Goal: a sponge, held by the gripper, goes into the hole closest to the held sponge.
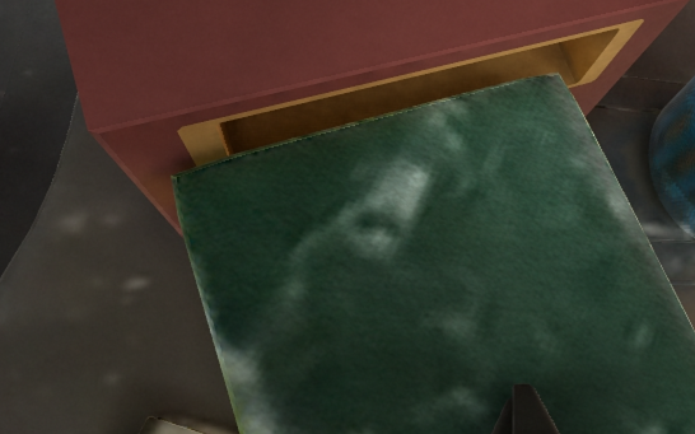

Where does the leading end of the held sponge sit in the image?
(383, 138)
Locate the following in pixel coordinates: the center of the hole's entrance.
(434, 99)
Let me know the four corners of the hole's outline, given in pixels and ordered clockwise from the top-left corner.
(214, 124), (622, 26), (578, 83), (235, 176)
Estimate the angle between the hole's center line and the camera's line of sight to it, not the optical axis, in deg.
69
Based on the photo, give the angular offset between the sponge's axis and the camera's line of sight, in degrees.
67
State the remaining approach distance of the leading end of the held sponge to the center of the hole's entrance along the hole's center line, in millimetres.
1.8 mm
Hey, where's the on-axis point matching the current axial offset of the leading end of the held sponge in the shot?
(437, 107)
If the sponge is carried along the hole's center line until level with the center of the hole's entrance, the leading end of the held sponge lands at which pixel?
(380, 130)
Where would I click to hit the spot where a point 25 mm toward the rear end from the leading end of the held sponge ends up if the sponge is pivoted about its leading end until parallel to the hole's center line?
(425, 254)
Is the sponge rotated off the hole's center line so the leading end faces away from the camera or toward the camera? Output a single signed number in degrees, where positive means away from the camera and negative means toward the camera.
4
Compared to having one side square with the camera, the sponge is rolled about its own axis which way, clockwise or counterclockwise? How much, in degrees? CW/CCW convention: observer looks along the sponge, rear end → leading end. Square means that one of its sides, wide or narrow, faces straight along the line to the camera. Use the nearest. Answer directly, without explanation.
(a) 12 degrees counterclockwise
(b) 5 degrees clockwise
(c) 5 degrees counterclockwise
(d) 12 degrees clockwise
d
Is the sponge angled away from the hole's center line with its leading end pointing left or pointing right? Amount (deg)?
2 degrees left
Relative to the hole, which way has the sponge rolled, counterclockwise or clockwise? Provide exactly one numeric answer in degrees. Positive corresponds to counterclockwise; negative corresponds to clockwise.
-1
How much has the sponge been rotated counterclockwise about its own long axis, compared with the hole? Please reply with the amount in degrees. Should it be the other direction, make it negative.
-1
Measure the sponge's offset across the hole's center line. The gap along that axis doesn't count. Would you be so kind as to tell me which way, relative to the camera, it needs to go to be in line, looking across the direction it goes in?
Toward the camera
